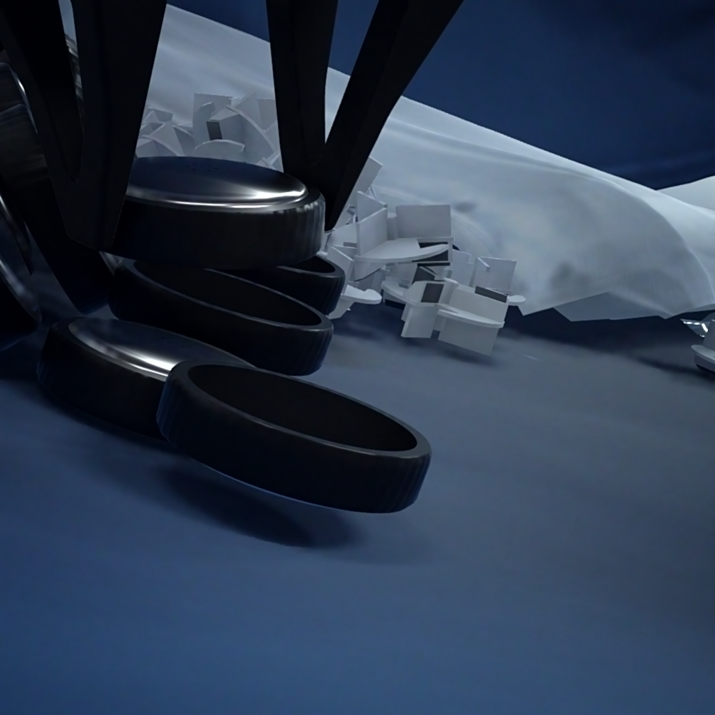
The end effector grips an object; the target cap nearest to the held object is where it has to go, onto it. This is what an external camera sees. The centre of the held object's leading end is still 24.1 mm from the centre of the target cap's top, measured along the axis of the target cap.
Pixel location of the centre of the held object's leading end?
(196, 238)
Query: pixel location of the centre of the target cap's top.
(176, 342)
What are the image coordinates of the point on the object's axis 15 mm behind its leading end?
(201, 173)
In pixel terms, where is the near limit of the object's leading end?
(190, 268)
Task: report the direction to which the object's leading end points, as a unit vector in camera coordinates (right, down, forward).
[-0.09, 0.96, 0.28]
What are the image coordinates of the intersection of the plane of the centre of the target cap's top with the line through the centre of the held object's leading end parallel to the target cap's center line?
(165, 337)
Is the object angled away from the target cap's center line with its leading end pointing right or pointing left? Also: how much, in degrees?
Right, 13°
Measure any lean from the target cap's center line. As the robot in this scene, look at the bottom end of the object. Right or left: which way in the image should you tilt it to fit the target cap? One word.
left
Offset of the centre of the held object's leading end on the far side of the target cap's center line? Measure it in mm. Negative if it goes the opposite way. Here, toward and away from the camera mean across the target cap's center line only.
2
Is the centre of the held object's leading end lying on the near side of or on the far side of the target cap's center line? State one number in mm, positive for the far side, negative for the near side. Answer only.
2
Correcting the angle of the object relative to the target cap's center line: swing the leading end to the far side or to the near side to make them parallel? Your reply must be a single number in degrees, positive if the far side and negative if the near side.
-6
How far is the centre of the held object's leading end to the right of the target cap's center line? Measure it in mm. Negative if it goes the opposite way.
-3
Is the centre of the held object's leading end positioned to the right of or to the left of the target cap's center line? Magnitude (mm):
Left, 3 mm
